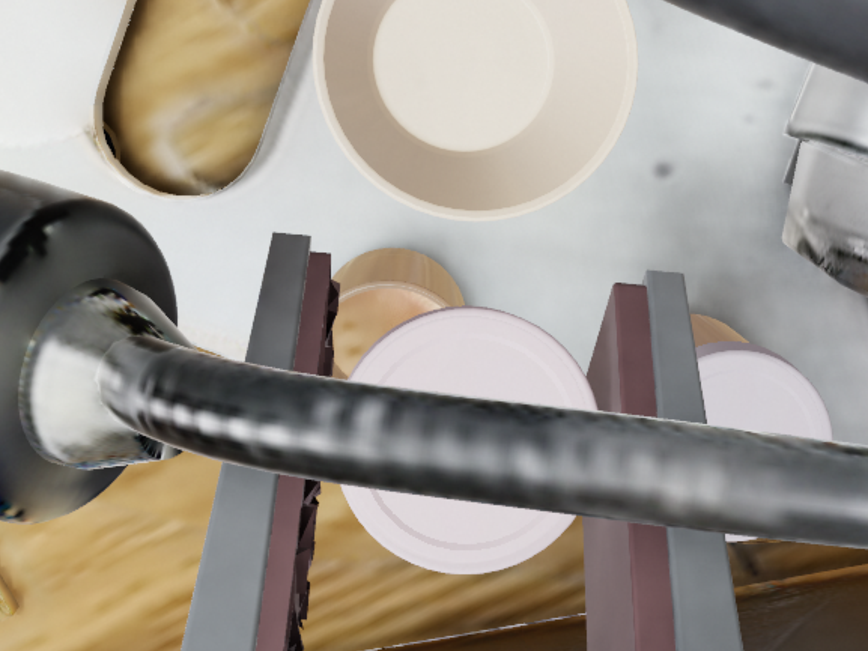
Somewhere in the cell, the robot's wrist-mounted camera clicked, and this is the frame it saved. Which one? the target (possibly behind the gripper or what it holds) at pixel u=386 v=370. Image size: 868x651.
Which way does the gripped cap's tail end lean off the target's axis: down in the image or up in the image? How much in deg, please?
Up, 9 degrees
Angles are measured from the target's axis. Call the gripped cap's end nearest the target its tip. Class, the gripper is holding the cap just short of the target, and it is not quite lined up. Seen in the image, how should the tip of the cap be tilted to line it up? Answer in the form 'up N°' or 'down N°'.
up 9°
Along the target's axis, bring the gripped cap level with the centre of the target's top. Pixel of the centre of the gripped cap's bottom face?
(451, 347)
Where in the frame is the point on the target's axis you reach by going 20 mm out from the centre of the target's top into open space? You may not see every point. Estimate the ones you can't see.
(384, 414)
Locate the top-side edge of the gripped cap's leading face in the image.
(462, 304)
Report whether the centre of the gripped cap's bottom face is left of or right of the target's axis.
Right
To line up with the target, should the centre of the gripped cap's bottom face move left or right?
Left
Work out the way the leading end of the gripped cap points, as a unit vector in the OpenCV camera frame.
[-0.05, 0.00, 1.00]
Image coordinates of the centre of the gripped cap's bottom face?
(464, 434)
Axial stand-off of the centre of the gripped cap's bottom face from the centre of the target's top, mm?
Hard to tell from nearly end-on: roughly 26 to 43 mm. A side view would help.
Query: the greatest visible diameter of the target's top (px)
183 px
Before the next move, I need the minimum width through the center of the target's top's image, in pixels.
175 px
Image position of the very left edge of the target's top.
(294, 370)
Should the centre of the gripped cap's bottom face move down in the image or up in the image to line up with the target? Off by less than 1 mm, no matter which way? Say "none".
Down
